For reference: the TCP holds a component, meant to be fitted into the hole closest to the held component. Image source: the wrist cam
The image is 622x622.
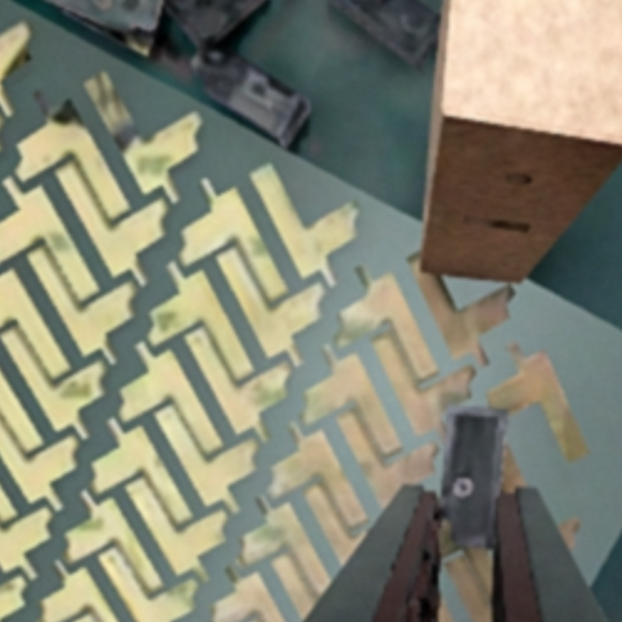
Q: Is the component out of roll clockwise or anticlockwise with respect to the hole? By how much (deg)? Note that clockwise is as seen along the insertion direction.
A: Anticlockwise, 14°
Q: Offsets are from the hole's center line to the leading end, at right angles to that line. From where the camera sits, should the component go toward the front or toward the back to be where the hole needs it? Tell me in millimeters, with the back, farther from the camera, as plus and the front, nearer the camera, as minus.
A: +3.1 mm
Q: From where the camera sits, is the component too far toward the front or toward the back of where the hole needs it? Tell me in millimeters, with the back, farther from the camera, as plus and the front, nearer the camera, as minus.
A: -3.1 mm
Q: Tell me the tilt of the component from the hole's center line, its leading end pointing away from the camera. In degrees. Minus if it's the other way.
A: 0
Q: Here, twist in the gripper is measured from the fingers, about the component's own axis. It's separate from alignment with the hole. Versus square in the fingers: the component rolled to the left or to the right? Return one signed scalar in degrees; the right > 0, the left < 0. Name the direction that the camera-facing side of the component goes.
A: -6
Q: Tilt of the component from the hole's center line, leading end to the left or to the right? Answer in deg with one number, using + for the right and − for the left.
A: -1
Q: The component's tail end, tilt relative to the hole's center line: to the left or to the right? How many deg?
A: Right, 1°
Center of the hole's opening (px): (496, 224)
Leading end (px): (477, 406)
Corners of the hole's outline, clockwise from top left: (464, 215), (531, 225), (526, 232), (462, 223)
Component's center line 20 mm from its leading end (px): (466, 540)
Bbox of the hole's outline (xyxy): [462, 215, 531, 232]
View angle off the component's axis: 86°
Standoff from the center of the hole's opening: 26.0 mm
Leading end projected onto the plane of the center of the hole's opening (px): (496, 216)
